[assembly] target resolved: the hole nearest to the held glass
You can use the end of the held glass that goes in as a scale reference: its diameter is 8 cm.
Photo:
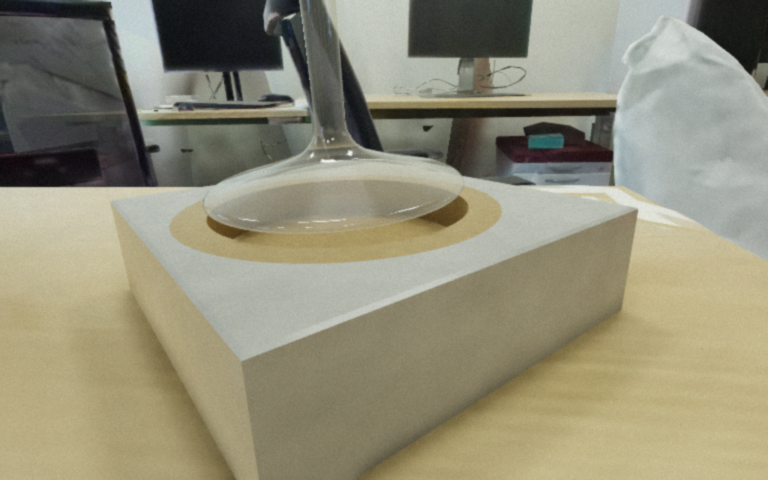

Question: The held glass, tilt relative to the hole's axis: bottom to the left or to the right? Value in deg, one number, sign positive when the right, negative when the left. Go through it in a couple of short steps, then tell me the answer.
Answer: Bottom at [336, 187]
50 mm back along its center line: [318, 11]
If it were straight, that would be at [326, 13]
The difference has a component of 7.0 px to the left
At about 3.62 px/mm, that's 7.0 / 3.62 = 1.9 mm
Its top leans asin(1.9 / 50) = 2° that way, so its bottom points to the right
=> 2
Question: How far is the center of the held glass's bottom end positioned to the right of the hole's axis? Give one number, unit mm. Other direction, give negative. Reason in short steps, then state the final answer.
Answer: Bottom at [336, 187], hole at [340, 204]
Gap along the axis ≈ 5.4 mm
Pushed straight in, it lands at [337, 204]
Its miss has a component of 2.9 px to the left
Scale that way ≈ 3.13 px/mm
Offset = 2.9 / 3.13 = 0.9 mm
=> -0.9
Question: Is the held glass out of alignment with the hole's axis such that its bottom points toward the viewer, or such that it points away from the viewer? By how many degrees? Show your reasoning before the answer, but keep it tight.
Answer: If it were straight, the held glass would be seen about 78° from end-on
It's seen about 75° from end-on
Its top leans 78 - 75 = 3° toward the viewer, so its bottom points away from the viewer
=> 3° away
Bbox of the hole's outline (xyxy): [206, 179, 468, 248]
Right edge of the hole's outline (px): [463, 198]
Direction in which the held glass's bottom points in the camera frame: [0.06, 0.92, 0.39]
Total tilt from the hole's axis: 4°
